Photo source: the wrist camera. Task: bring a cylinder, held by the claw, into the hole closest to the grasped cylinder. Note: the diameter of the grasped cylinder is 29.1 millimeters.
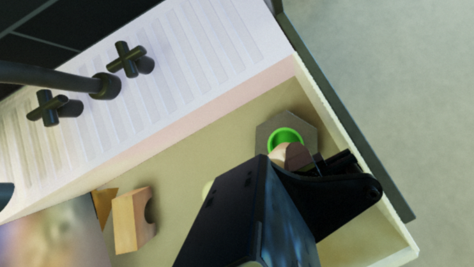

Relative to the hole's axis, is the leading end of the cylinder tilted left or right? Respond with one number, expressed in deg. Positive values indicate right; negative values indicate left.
1
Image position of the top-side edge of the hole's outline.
[285, 130]
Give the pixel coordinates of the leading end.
[286, 156]
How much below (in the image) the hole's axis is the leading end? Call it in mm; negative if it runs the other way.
10.0
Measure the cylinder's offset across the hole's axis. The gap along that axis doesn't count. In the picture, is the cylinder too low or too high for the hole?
It's too low in the picture.
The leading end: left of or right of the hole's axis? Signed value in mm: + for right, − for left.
1.2
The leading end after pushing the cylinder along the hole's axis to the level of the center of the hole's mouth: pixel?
[286, 155]
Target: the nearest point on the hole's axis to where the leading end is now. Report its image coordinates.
[285, 146]
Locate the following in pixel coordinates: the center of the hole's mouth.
[285, 146]
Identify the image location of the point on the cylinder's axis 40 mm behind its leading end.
[282, 164]
